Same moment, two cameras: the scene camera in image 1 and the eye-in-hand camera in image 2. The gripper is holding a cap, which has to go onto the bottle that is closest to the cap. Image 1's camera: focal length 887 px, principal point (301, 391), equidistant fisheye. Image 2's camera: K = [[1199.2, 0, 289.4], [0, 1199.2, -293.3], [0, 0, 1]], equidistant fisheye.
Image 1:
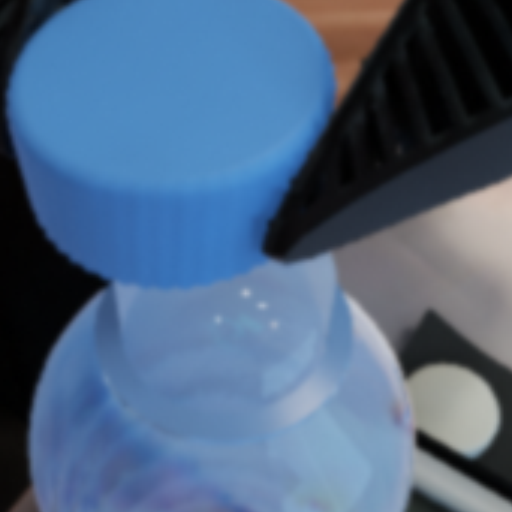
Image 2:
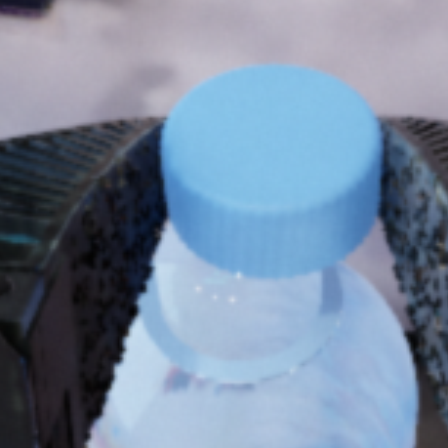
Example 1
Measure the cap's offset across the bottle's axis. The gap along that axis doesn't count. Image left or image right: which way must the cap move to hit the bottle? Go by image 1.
Image right
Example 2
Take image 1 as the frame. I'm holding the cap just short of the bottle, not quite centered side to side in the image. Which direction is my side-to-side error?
Leftward.
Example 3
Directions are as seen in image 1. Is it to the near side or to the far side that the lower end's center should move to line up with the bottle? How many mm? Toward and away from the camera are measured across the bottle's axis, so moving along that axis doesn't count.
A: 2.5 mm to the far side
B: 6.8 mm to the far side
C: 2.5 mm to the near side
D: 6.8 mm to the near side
C
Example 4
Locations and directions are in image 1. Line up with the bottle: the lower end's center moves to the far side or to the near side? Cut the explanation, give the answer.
Near side
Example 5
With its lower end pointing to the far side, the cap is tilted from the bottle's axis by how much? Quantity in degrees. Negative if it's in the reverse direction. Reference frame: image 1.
4
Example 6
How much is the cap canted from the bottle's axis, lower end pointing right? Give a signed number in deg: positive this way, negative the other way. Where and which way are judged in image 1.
2
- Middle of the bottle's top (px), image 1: (225, 272)
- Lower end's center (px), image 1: (176, 166)
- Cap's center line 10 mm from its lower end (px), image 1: (171, 96)
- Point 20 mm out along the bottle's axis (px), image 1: (228, 144)
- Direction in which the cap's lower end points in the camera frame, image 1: [-0.06, 0.45, 0.89]
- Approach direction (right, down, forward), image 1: [-0.08, 0.51, 0.86]
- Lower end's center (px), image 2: (273, 199)
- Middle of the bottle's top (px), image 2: (237, 258)
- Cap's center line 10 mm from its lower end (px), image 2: (271, 150)
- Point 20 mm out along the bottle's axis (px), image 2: (231, 176)
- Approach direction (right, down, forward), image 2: [0.01, 0.89, 0.46]
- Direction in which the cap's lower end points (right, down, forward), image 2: [0.02, 0.92, 0.40]
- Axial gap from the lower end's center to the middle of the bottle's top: 14.5 mm
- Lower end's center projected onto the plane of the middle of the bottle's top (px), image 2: (275, 257)
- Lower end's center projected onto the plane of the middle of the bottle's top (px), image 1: (179, 255)
